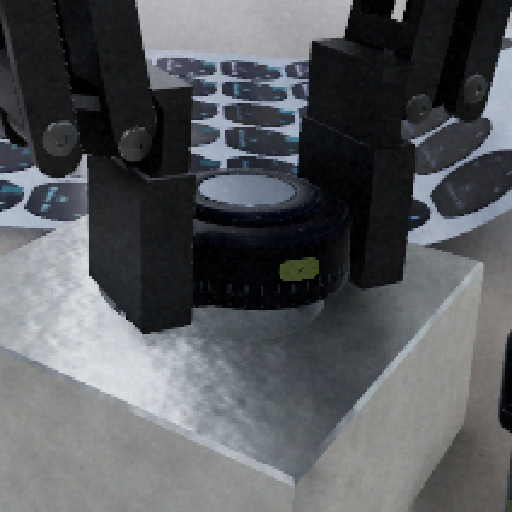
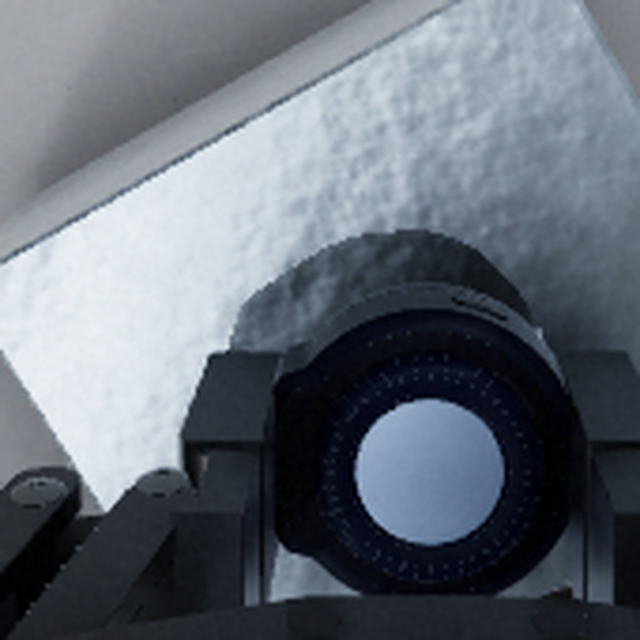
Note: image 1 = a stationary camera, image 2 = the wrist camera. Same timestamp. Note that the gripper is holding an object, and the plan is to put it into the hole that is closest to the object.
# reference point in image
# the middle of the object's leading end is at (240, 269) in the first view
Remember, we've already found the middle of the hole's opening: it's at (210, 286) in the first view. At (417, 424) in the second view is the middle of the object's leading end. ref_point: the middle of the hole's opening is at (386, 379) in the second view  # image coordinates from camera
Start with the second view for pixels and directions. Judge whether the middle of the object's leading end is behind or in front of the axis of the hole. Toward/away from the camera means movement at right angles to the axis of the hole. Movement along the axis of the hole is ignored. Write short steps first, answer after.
The second view: leading end at (417, 424), hole at (386, 379)
The first view: leading end at (240, 269), hole at (210, 286)
Let g be the gap along the axis, d the offset away from the second view's camera, and s the offset to the right in the second view
s ≈ 2.8 mm
In the second view it looks 4.5 mm out along the axis: 0.39 g + 0.92 d - 0.02 s = 4.5
In the first view it looks 2.9 mm out along the axis: 0.9 g - 0.36 d + 0.26 s = 2.9
Solving: g = 3.8 mm, d = 3.4 mm
Answer: Behind

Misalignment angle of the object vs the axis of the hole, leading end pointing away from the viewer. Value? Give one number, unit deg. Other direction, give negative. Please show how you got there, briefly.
If it were straight, the object would be seen about 24° from end-on
It's seen about 21° from end-on
Its back end leans 24 - 21 = 3° toward the viewer, so its leading end points away from the viewer
Answer: +3
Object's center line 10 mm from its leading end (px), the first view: (241, 204)
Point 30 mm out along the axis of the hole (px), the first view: (222, 93)
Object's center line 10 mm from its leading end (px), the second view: (419, 463)
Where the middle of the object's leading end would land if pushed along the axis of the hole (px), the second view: (415, 408)
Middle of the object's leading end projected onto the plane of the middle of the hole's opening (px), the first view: (238, 292)
